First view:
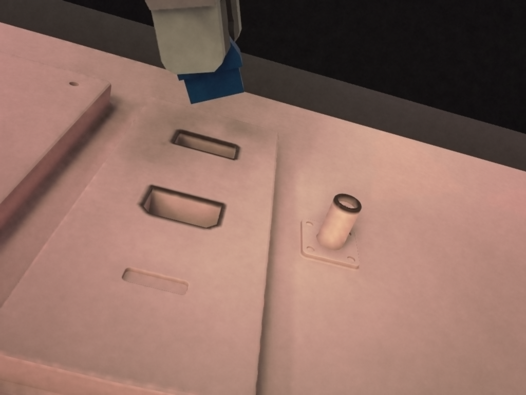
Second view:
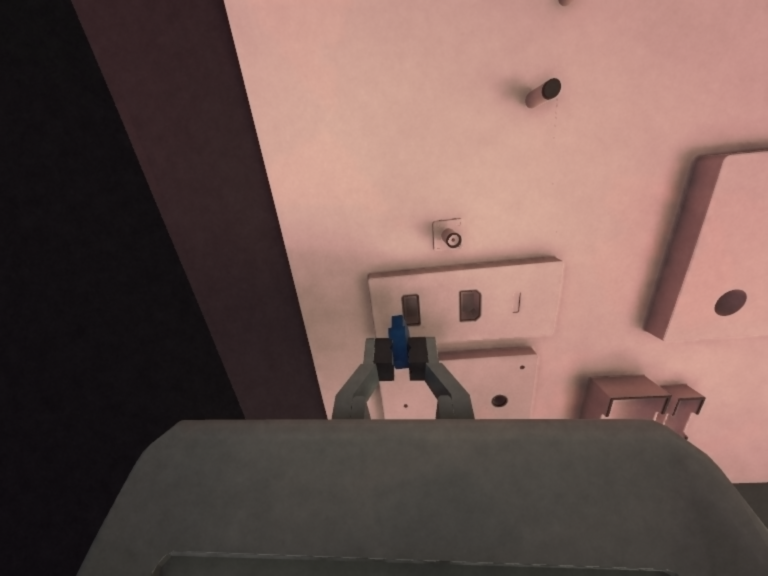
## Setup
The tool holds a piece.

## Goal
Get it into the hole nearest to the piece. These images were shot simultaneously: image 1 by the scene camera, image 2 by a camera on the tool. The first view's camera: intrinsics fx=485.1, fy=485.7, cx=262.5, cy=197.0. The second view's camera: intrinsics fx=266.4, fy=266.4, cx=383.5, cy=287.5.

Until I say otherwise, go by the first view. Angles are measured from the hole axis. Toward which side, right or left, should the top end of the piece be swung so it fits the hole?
right
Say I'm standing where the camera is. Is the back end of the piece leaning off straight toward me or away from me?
Away
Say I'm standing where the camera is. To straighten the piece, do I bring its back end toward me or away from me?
Toward
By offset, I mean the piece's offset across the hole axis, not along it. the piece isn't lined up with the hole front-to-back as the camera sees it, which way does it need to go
forward, toward the camera
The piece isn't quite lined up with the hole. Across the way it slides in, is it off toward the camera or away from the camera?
away
